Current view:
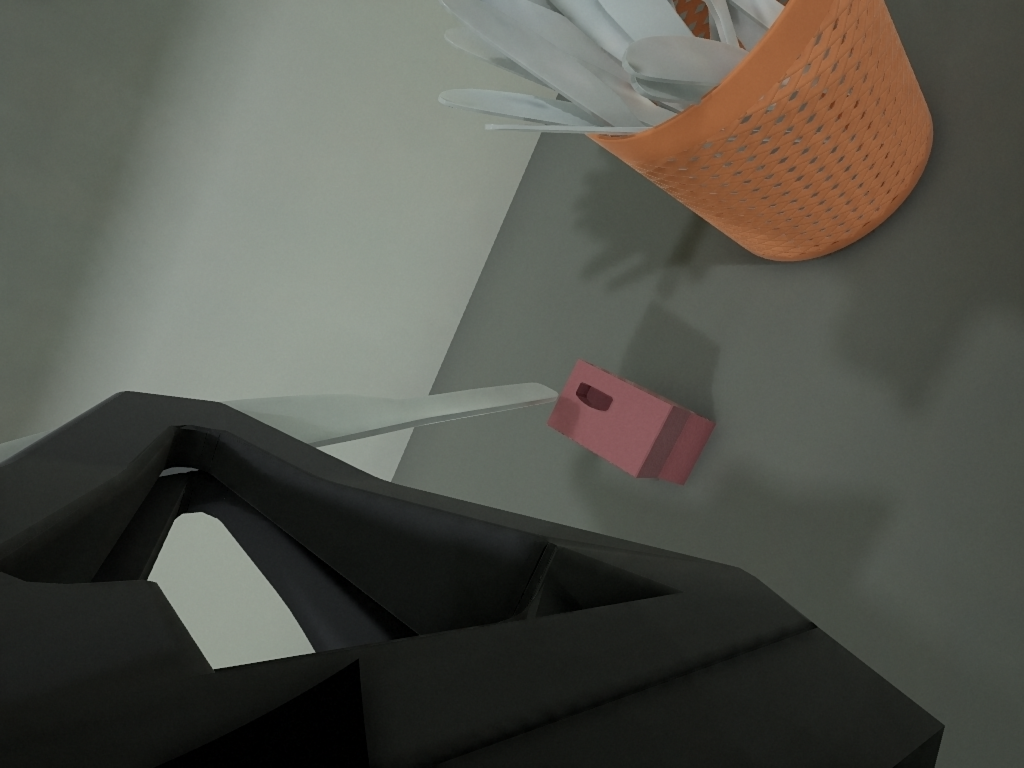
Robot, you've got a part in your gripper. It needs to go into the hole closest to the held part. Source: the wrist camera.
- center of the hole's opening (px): (593, 397)
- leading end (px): (548, 390)
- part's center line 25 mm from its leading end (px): (521, 394)
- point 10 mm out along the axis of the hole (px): (583, 394)
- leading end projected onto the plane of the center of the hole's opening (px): (581, 400)

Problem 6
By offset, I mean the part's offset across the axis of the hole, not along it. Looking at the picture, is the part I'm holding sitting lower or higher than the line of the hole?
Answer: lower

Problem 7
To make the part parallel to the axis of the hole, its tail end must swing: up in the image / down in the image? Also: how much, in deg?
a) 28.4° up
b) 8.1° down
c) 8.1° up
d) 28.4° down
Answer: c

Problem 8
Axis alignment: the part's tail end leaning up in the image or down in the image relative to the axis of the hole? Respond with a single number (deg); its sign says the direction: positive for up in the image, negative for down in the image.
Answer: -8.1

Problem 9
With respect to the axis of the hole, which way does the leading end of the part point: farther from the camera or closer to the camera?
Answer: farther

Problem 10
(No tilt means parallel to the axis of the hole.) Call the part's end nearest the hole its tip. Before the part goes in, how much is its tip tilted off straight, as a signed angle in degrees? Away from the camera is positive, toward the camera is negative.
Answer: +10.0°

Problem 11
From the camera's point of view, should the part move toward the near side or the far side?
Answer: Toward the near side.

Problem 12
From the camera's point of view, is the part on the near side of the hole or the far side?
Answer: The far side.
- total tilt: 12.8°
